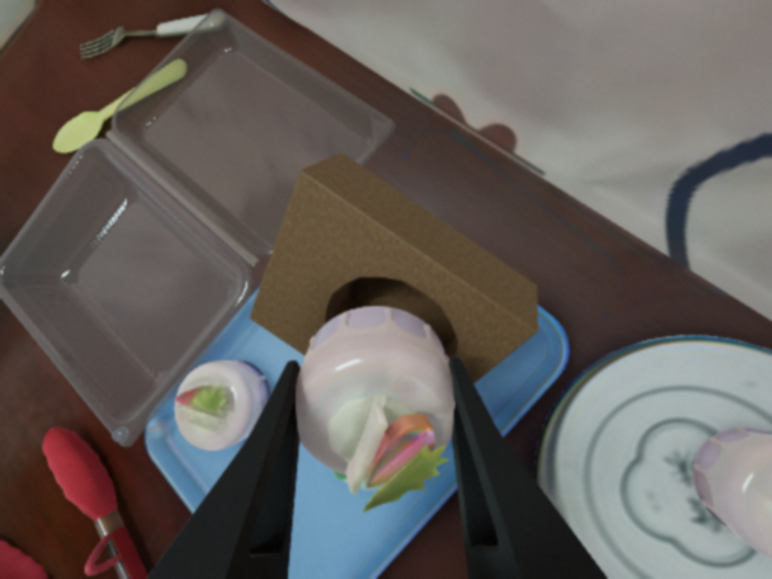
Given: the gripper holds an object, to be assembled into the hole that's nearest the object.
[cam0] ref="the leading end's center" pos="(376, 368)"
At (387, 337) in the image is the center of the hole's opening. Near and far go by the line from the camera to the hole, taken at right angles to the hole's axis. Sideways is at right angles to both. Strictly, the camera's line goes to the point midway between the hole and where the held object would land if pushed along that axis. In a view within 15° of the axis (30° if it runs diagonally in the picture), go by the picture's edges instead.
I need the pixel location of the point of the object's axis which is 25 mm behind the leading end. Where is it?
(375, 405)
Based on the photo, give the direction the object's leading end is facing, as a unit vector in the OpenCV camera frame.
[-0.02, -0.40, 0.92]
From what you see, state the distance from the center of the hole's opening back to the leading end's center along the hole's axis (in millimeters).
14.4 mm
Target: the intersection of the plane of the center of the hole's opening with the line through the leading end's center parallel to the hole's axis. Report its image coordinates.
(386, 349)
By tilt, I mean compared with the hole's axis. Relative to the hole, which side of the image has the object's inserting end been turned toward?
Left
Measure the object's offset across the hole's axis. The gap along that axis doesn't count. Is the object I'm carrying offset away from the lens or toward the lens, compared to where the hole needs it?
It's offset away from the lens.
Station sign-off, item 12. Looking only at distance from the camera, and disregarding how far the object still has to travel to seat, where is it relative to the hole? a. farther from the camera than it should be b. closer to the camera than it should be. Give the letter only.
a
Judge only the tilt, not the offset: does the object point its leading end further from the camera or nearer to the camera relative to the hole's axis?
further
